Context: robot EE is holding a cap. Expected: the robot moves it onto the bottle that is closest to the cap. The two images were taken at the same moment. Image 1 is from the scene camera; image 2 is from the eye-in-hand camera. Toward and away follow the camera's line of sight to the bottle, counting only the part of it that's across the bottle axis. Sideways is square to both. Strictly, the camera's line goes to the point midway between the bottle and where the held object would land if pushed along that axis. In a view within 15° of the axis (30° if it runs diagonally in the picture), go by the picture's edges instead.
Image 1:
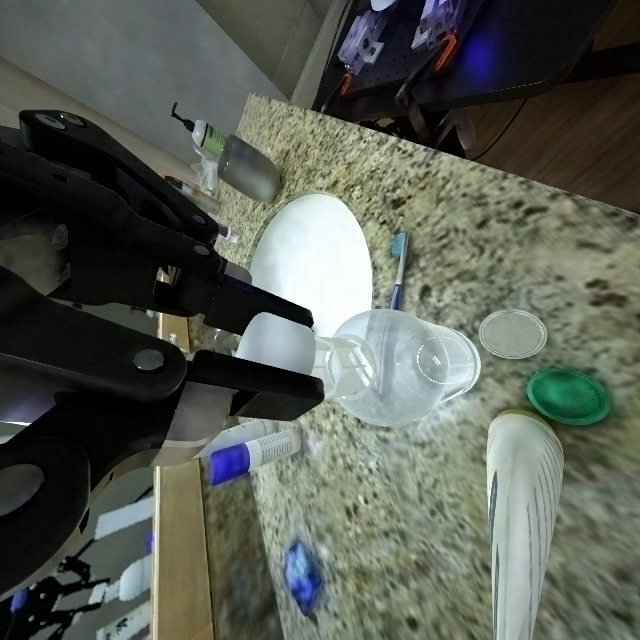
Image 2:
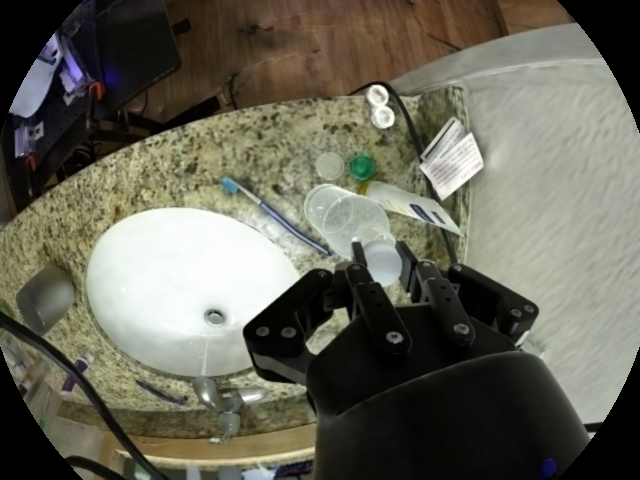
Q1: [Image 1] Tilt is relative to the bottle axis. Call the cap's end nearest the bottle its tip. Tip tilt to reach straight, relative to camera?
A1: 9° away from the camera.
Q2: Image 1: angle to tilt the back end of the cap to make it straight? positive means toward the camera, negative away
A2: +9°
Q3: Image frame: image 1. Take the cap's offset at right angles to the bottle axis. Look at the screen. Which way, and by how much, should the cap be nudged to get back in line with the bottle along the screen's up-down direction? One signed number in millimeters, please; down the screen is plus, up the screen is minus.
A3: +2.7 mm
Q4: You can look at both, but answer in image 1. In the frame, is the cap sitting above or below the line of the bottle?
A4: Above
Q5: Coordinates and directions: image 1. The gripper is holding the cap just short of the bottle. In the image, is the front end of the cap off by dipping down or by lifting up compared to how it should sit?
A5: down
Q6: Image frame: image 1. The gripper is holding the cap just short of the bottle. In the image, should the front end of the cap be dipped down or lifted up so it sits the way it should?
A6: up
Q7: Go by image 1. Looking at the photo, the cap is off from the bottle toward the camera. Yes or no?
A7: No
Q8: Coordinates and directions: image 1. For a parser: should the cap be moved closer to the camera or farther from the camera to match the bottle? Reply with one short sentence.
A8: It should be moved closer to the camera.
